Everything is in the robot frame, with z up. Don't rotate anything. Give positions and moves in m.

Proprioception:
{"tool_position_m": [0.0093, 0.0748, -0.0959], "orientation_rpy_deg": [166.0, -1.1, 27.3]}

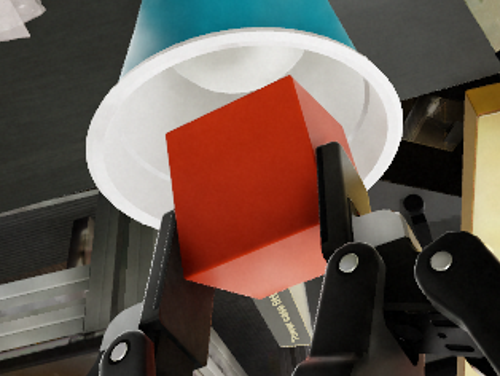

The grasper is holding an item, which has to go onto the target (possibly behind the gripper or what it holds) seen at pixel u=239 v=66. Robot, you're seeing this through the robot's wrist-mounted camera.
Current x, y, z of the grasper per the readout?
[0.0093, 0.0748, -0.0959]
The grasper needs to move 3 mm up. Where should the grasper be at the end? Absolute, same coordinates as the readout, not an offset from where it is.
[0.0093, 0.0748, -0.0929]
